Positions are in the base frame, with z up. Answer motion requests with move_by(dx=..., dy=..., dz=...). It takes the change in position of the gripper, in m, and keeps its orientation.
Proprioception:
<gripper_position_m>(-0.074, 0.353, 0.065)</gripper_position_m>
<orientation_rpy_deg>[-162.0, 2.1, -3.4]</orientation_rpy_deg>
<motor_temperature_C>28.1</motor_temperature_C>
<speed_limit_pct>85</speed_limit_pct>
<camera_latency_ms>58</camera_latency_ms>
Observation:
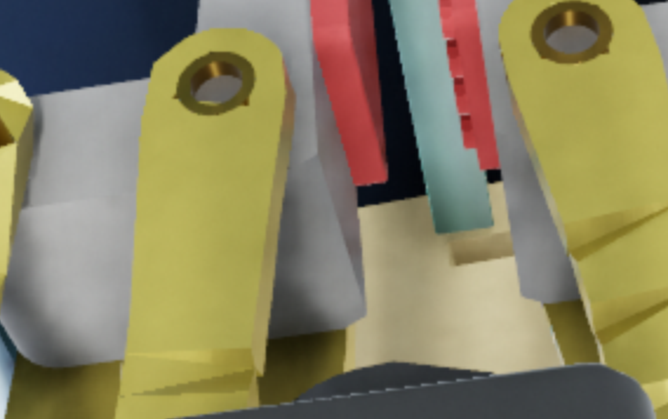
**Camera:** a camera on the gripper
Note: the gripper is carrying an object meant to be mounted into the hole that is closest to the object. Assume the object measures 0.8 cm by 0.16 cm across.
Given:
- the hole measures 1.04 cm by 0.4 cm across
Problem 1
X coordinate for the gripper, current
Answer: -0.074 m
